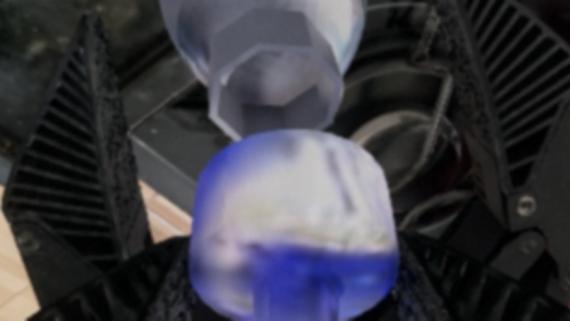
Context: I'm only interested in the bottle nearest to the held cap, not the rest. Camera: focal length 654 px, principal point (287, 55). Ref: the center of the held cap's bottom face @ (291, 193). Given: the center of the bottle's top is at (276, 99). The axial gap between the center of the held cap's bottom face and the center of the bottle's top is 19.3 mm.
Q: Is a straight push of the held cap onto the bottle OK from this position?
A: Not yet. Swing the held cap's back end 6.3 degrees right and 5.2 degrees closer to the camera, pivoting on its leading end. Move the held cap 3.9 mm closer to the camera. Then push it straight on.
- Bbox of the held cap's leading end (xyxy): [195, 126, 386, 249]
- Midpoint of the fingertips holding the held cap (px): (292, 209)
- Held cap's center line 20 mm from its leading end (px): (295, 312)
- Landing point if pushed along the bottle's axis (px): (278, 116)
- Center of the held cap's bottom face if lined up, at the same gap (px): (289, 175)
